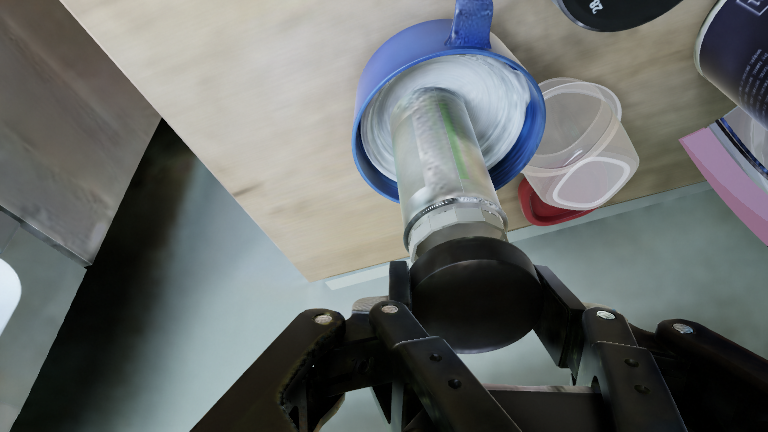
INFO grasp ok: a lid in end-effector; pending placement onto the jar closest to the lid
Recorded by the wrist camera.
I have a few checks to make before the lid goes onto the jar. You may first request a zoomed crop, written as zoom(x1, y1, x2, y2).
zoom(320, 140, 590, 410)
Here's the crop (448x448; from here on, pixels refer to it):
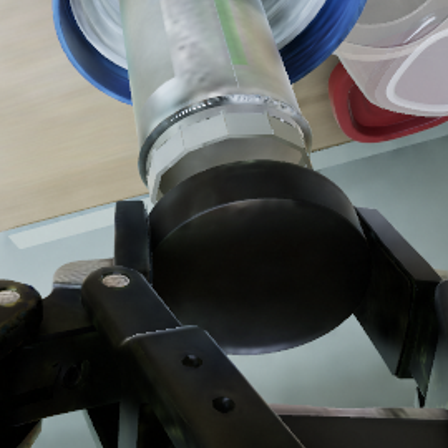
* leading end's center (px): [247, 244]
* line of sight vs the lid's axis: 46°
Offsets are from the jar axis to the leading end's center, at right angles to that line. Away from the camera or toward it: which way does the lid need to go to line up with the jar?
away
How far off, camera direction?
12 mm too close to the camera.
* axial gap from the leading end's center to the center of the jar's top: 25 mm
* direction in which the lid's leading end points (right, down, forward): [0.01, -0.58, 0.82]
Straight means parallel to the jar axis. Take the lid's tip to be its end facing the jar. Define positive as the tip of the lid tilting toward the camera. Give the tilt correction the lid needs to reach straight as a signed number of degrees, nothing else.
14
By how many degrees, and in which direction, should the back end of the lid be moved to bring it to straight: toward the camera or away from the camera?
14°, away from the camera
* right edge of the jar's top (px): [313, 168]
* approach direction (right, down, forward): [-0.08, -0.74, 0.67]
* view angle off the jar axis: 55°
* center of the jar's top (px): [231, 187]
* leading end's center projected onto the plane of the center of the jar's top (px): [225, 159]
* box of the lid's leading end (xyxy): [138, 158, 358, 316]
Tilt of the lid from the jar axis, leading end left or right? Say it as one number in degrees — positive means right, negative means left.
1
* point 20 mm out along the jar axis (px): [247, 251]
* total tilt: 14°
